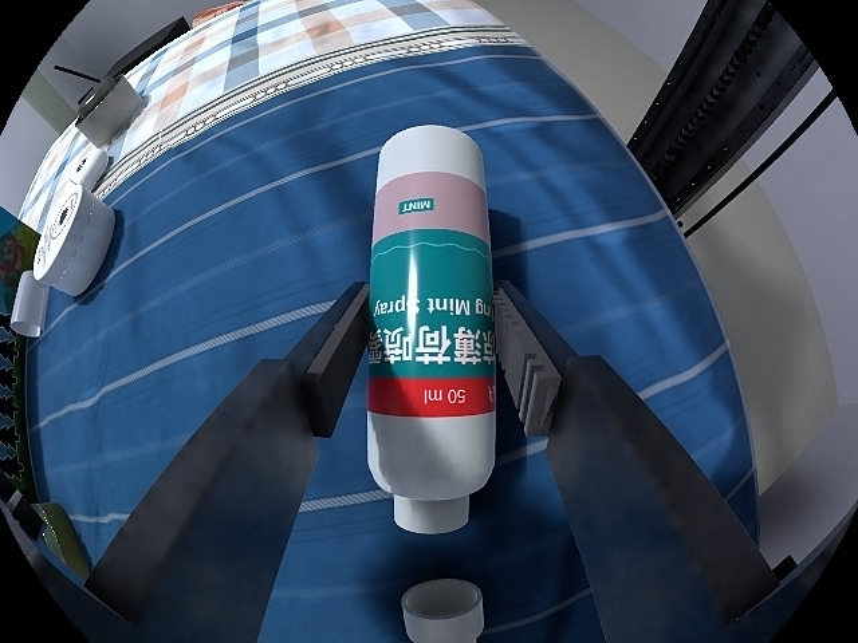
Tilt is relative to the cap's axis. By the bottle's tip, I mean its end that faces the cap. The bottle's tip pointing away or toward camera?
away
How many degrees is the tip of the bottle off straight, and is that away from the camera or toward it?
5.1°, away from the camera
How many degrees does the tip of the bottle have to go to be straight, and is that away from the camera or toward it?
5.1°, toward the camera
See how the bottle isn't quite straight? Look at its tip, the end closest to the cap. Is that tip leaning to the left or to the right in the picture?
Left
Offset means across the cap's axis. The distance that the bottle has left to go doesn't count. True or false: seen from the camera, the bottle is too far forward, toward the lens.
True
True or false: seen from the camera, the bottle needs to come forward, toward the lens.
False
